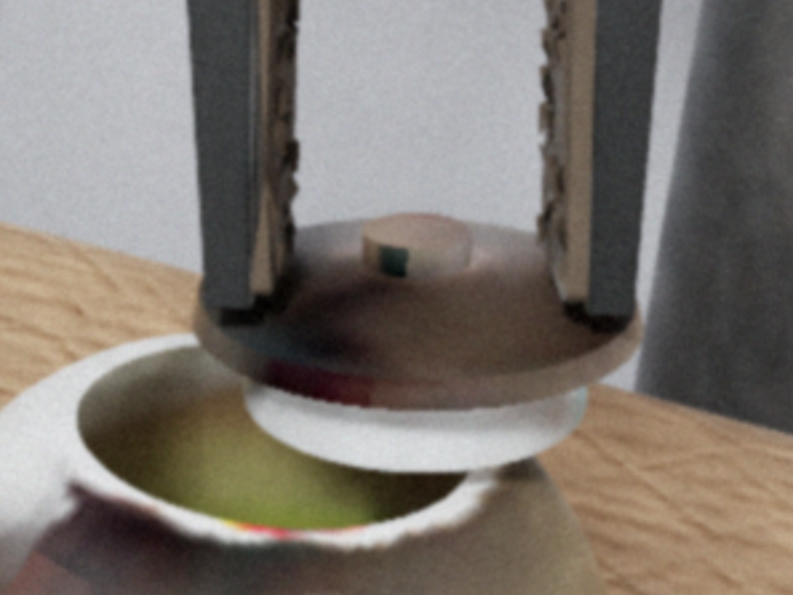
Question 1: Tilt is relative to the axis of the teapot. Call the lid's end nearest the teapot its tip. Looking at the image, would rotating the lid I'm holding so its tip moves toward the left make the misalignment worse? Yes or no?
No
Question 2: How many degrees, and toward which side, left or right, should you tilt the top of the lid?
6 degrees, right
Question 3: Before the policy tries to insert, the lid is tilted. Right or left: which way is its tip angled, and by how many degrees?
Right, 6 degrees
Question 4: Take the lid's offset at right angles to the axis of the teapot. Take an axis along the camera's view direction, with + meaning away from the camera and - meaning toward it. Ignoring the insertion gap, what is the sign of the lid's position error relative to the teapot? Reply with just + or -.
+
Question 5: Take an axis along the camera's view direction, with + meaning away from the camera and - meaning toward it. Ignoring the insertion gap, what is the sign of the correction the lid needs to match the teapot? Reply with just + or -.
-
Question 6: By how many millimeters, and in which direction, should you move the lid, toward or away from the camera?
7.1 mm toward the camera
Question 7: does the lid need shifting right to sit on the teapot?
no
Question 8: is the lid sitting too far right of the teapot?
yes
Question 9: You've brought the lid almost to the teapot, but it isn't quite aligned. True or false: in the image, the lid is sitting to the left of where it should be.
False
